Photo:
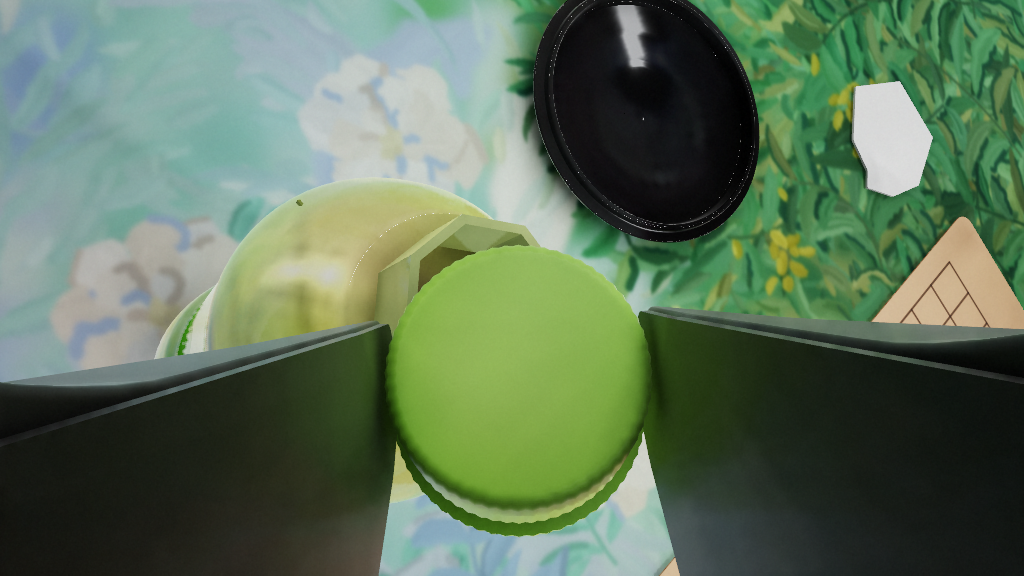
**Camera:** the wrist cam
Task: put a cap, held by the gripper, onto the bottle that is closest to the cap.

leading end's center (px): (519,405)
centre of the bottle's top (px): (489,302)
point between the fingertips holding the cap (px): (506,345)
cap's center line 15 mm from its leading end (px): (519,378)
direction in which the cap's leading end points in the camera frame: [0.01, 0.33, 0.94]
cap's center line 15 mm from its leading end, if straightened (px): (578,401)
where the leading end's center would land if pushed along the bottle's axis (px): (486,407)
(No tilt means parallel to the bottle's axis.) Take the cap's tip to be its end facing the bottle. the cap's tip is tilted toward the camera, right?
no
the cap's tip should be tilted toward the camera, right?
yes
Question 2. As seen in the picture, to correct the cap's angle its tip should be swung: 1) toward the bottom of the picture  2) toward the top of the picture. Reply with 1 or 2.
2
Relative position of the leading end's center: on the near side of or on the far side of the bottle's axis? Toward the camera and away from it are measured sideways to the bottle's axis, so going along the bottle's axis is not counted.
near side
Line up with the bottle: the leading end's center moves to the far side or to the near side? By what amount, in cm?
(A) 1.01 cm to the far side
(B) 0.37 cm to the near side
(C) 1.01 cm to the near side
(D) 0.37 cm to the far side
D
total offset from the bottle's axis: 1.50 cm
